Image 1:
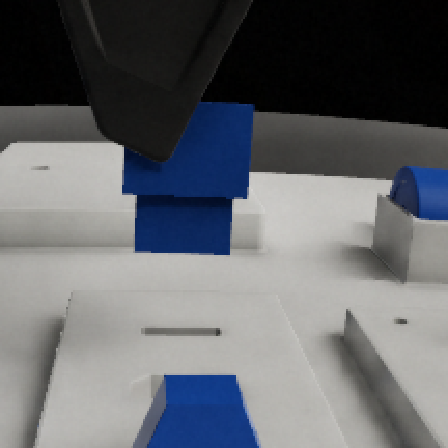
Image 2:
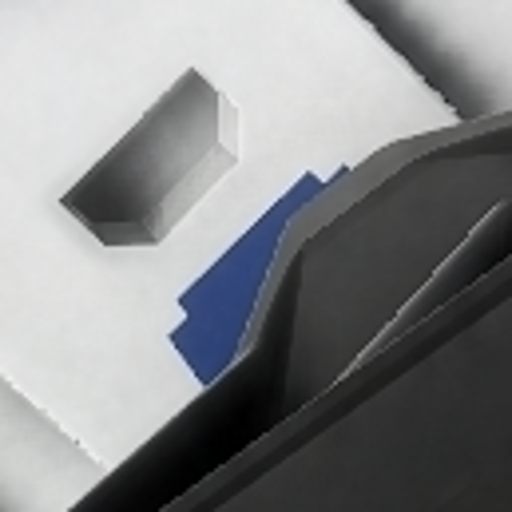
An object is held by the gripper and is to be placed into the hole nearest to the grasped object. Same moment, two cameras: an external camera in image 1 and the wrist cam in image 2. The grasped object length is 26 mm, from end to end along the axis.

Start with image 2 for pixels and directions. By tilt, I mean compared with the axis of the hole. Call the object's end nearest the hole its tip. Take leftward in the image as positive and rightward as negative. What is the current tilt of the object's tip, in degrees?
3°

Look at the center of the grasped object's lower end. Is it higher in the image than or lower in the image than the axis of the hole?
Lower

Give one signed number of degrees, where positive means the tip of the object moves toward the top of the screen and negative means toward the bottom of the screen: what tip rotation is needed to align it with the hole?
-4

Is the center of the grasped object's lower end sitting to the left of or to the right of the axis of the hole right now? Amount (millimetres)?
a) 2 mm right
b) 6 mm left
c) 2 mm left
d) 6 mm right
d

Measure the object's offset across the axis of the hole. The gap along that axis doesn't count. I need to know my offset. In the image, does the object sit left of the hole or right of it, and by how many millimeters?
Right of it, 6 mm

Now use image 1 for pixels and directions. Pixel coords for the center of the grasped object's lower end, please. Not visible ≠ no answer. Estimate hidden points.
x=181, y=249

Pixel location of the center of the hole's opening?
x=183, y=385

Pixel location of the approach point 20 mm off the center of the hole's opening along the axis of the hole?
x=186, y=278

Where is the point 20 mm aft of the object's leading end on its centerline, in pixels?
x=187, y=136

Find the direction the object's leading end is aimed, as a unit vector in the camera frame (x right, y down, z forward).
[-0.07, 0.93, 0.37]

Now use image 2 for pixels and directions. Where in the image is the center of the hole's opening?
x=163, y=167

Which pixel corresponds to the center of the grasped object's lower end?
x=271, y=264

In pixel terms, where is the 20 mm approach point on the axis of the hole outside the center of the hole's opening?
x=200, y=206

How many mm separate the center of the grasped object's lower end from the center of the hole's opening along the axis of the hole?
23 mm

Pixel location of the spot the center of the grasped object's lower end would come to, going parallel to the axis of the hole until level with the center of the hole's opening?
x=222, y=215

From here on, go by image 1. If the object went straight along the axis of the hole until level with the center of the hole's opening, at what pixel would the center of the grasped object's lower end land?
x=177, y=368
